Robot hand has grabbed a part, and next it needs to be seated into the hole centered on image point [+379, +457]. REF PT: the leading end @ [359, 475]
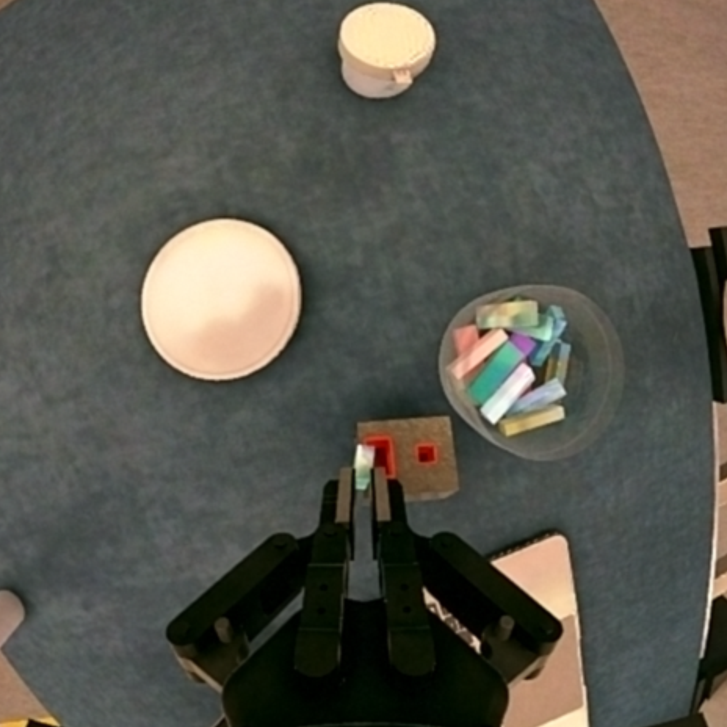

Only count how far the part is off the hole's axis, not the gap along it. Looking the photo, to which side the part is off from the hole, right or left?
Left
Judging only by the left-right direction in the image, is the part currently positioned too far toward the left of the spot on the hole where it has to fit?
Yes
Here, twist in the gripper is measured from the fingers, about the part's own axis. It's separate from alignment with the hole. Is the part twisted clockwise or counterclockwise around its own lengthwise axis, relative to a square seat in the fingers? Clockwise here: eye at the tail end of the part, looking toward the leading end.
Clockwise
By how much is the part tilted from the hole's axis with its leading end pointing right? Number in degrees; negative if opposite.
-1
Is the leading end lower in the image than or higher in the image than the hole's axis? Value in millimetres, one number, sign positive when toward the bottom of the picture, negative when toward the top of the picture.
10.1
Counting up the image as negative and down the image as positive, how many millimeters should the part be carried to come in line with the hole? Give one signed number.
-10.1 mm
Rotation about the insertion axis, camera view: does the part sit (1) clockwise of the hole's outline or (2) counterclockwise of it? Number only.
1
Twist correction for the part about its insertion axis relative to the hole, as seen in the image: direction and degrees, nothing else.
counterclockwise 12°
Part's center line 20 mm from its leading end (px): [361, 469]
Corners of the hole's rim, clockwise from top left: [366, 441], [388, 439], [392, 474], [369, 476]
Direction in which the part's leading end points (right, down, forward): [-0.09, 0.13, 0.99]
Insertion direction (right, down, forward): [-0.07, 0.15, 0.99]
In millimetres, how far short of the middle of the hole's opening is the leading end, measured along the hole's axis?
Unclear from nearly end-on: roughly 0 to 8 mm. A side view would settle it.
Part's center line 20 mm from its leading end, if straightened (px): [360, 468]
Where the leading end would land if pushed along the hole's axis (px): [359, 476]
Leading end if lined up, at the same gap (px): [379, 456]
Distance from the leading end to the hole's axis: 14.8 mm
